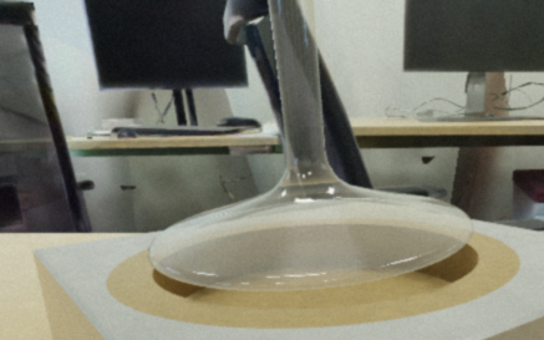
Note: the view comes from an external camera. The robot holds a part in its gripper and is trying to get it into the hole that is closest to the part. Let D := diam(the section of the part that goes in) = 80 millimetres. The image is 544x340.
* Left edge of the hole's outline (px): x=157, y=263
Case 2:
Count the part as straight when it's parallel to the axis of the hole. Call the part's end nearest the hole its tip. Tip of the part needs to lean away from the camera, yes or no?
No
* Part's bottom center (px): x=314, y=233
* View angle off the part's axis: 75 deg
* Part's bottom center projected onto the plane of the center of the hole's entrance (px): x=315, y=254
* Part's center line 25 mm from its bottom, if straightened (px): x=308, y=131
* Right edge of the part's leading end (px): x=467, y=220
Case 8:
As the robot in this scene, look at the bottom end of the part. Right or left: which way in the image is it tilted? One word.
right
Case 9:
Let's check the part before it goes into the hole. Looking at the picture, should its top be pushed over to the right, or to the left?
Right
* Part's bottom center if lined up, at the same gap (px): x=318, y=234
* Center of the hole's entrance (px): x=319, y=255
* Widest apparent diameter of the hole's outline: 326 px
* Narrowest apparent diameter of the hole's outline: 83 px
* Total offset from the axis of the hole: 1 mm
